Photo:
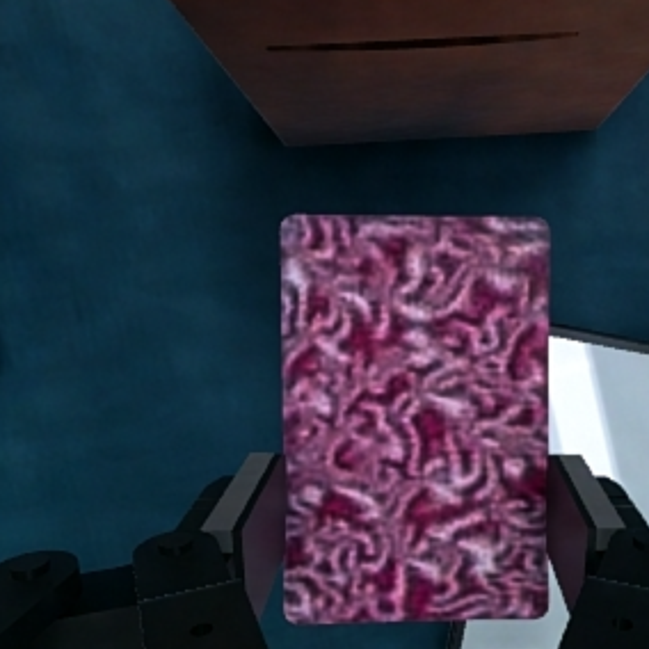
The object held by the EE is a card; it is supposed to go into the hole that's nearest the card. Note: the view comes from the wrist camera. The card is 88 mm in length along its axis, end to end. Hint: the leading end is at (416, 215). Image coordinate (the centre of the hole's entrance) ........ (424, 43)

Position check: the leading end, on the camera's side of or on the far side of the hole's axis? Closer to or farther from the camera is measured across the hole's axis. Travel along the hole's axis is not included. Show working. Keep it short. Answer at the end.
Leading end at (416, 215), hole at (424, 43)
Gap along the axis ≈ 31.2 mm
Pushed straight in, it lands at (405, 64)
Its miss has a component of 19.1 px away from the camera
Scale that way ≈ 1.83 px/mm
Offset = 19.1 / 1.83 = 10.4 mm
Answer: Far side
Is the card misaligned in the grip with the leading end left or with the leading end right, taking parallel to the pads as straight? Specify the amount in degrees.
Left, 1°
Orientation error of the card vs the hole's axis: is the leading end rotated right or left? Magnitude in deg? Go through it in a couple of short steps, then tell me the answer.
Leading end at (416, 215)
50 mm back along its center line: (417, 449)
If it were straight, that would be at (433, 446)
The difference has a component of 15.6 px left
At about 4.59 px/mm, that's 15.6 / 4.59 = 3.4 mm
Its back end leans asin(3.4 / 50) = 4° that way, so its leading end points right
Answer: Right, 4°
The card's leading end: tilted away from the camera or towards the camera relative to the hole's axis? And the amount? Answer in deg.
Away, 4°
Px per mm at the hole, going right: 5.1
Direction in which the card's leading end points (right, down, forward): [0.00, -1.00, -0.03]
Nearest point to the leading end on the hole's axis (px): (435, 207)
